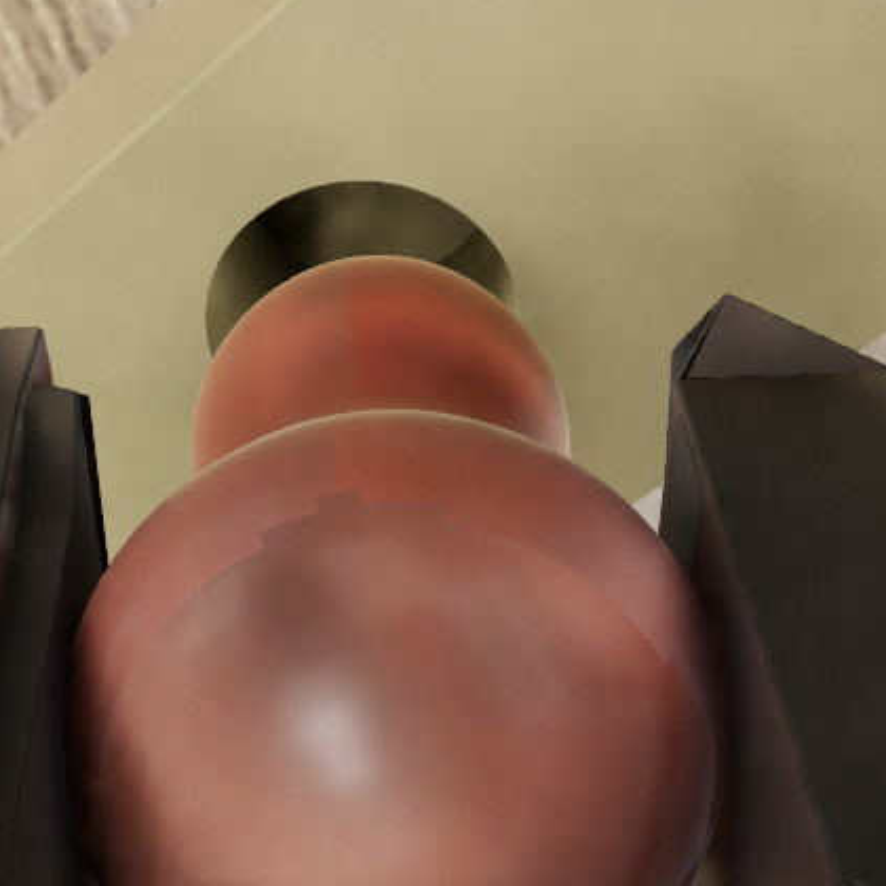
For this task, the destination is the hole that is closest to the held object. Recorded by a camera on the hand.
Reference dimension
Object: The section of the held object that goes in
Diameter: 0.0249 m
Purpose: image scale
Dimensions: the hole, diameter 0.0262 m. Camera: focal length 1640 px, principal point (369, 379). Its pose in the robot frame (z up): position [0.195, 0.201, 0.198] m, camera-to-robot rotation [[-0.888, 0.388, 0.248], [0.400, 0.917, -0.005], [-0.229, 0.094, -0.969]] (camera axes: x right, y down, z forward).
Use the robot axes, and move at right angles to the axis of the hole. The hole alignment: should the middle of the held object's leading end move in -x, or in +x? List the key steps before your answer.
Move right ≈ -1.5 mm, along [-0.88, 0.43, -0.23]
Move away from the camera ≈ 5.0 mm, along [0.48, 0.77, -0.41]
x: -1.5 × -0.88 + 5.0 × 0.48 = 3.7 mm
Final answer: +x

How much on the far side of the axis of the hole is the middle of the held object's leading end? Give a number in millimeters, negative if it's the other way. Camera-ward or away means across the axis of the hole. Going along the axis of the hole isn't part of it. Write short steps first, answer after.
Leading end at (378, 420), hole at (362, 325)
Gap along the axis ≈ 22.7 mm
Pushed straight in, it lands at (381, 272)
Its miss has a component of 53.8 px towards the camera
Scale that way ≈ 10.7 px/mm
Offset = 53.8 / 10.7 = 5.0 mm
Final answer: -5.0

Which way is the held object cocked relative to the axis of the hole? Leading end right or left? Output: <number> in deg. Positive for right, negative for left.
-1

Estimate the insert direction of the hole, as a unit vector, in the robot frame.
[0.00, -0.47, -0.88]

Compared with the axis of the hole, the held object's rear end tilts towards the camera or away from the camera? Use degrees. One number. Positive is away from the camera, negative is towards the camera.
-16

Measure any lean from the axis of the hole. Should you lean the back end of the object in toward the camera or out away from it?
away

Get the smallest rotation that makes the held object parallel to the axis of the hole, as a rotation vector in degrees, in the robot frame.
[-14, 7, -4]

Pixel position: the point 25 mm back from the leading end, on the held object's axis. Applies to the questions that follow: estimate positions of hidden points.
(384, 547)

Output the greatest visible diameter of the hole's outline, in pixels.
314

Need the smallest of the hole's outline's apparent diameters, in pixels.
274

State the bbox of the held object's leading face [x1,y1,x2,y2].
[207, 251, 548, 579]

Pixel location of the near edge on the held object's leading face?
(383, 251)

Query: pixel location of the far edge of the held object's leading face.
(374, 580)

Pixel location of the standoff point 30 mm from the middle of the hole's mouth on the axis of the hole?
(354, 539)

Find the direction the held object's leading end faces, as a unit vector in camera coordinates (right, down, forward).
[-0.01, -0.26, 0.97]

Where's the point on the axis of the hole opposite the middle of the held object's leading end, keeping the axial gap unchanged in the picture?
(356, 478)
